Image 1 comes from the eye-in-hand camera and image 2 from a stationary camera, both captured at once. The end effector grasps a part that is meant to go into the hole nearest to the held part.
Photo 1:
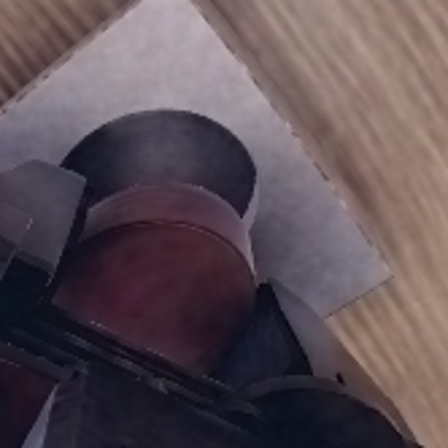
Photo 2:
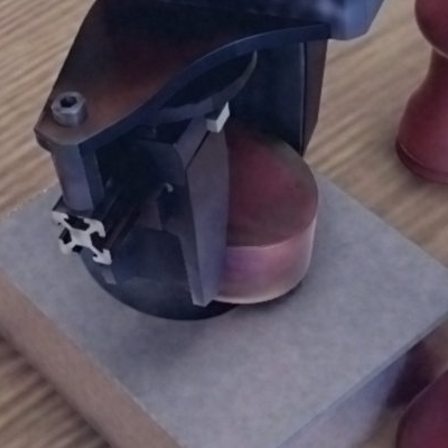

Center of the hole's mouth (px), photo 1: [148, 208]
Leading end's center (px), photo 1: [150, 268]
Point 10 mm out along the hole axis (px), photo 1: [144, 231]
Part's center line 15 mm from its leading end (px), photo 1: [144, 308]
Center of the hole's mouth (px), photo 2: [167, 245]
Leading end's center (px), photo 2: [221, 236]
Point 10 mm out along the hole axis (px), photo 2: [167, 214]
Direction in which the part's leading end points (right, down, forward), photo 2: [0.07, 0.65, 0.75]
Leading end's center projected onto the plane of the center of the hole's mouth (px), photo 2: [221, 241]
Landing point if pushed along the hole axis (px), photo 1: [151, 264]
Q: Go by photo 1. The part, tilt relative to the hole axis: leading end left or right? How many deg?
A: Left, 1.1°
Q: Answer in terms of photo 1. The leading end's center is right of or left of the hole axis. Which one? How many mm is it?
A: Right, 2.5 mm
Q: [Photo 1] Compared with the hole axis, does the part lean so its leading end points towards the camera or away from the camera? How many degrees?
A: Towards, 0.2°
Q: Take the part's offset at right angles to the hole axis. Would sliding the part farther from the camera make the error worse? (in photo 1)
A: Yes
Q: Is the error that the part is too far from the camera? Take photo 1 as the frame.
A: Yes
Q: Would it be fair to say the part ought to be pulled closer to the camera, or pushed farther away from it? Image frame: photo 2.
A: pulled
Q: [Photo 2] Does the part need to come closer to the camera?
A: Yes.
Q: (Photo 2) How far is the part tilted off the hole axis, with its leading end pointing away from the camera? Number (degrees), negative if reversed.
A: -1.1
